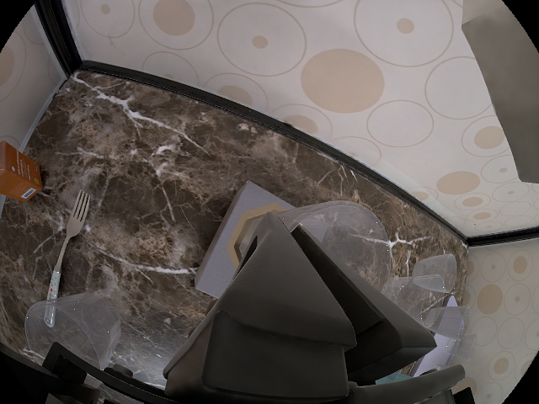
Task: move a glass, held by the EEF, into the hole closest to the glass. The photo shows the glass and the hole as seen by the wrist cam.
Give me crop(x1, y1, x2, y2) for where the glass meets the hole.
crop(210, 170, 360, 320)
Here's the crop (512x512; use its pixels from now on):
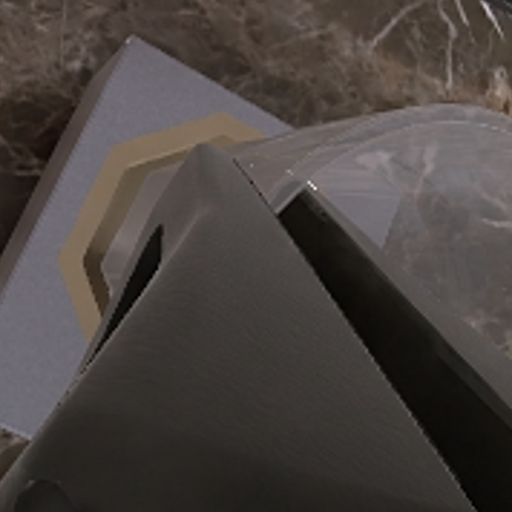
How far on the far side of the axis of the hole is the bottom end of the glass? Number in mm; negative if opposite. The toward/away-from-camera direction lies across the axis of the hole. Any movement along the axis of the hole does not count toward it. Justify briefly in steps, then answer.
Leading end at (228, 270), hole at (217, 268)
Gap along the axis ≈ 8.8 mm
Pushed straight in, it lands at (215, 269)
Its miss has a component of 1.2 px closer to the camera
Scale that way ≈ 3.46 px/mm
Offset = 1.2 / 3.46 = 0.3 mm
Answer: -0.3
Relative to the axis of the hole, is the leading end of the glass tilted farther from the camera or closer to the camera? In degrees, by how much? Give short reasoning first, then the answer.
Leading end at (228, 270)
10 mm back along its center line: (242, 278)
If it were straight, that would be at (243, 271)
The difference has a component of 0.8 px closer to the camera
At about 3.74 px/mm, that's 0.8 / 3.74 = 0.2 mm
Its rear end leans asin(0.2 / 10) = 1° that way, so its leading end points farther from the camera
Answer: 1° farther
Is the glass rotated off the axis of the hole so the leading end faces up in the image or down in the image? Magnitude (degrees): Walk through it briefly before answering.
Leading end at (228, 270)
10 mm back along its center line: (242, 278)
If it were straight, that would be at (243, 271)
The difference has a component of 7.6 px down in the image
At about 4.05 px/mm, that's 7.6 / 4.05 = 1.9 mm
Its rear end leans asin(1.9 / 10) = 11° that way, so its leading end points up in the image
Answer: 11° up
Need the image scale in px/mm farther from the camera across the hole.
3.5
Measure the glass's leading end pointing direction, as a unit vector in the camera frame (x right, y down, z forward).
[-0.31, 0.00, 0.95]
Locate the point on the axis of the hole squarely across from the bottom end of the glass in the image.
(229, 268)
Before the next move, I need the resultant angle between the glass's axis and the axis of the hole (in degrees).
11
